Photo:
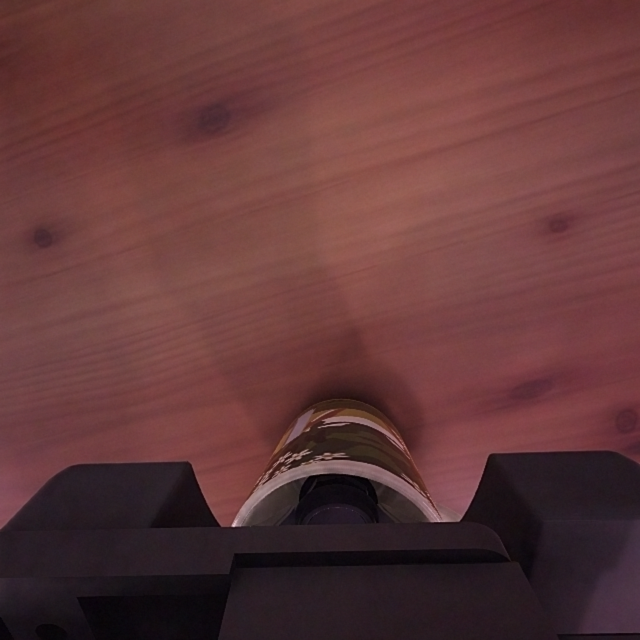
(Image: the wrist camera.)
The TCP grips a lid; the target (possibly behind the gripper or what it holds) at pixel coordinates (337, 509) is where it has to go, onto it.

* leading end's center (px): [336, 519]
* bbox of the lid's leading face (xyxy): [293, 483, 379, 551]
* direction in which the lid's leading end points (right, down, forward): [0.01, -0.27, 0.96]
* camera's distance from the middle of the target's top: 16.8 cm
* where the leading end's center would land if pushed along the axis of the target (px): [336, 511]

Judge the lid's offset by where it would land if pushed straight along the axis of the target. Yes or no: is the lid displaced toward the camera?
No

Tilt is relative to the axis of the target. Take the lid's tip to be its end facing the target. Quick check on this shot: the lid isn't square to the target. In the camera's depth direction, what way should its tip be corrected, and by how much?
Away from the camera, 9°

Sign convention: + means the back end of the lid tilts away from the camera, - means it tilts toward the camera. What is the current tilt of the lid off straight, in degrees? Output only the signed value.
+9

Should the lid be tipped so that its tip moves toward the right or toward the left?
Its tip should move toward the right.

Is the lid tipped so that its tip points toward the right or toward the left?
Its tip points toward the left.
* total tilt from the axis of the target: 10°
